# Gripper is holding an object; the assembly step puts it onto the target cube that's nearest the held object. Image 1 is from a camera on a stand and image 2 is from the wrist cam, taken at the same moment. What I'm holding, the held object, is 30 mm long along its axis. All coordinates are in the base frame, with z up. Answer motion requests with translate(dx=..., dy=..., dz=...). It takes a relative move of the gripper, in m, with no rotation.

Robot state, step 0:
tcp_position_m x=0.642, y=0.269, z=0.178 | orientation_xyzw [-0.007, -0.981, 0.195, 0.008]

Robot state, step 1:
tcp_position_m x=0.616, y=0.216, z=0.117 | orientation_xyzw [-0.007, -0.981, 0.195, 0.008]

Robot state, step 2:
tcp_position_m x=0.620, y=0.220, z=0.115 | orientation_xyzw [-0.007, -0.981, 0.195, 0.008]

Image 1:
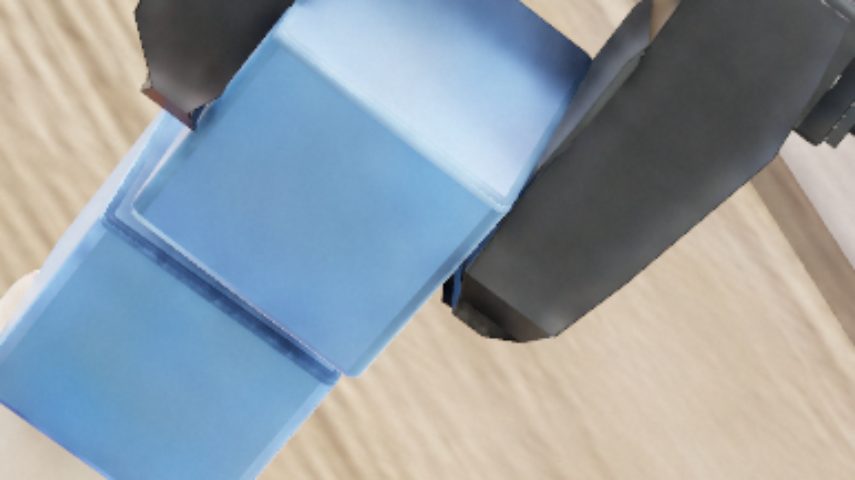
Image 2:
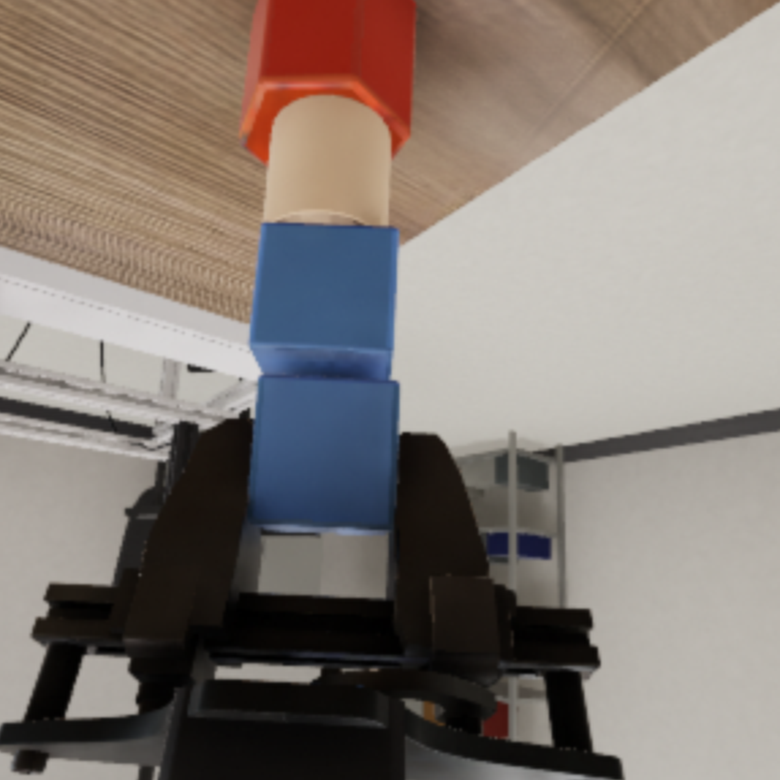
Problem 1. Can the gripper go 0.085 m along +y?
translate(dx=0.000, dy=0.085, dz=0.000)
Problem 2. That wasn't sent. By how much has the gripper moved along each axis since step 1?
x=0.004, y=0.004, z=-0.002
